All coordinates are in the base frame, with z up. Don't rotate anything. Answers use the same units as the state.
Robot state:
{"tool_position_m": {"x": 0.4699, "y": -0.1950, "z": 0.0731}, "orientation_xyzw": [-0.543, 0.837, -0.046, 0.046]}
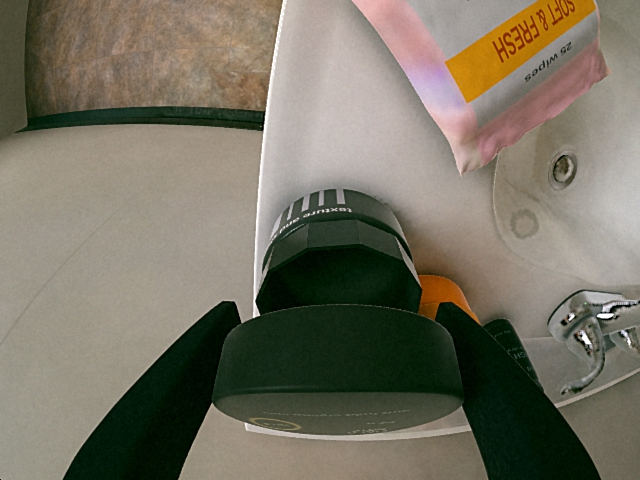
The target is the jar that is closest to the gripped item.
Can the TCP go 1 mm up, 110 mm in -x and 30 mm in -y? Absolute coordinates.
{"x": 0.3599, "y": -0.2250, "z": 0.0741}
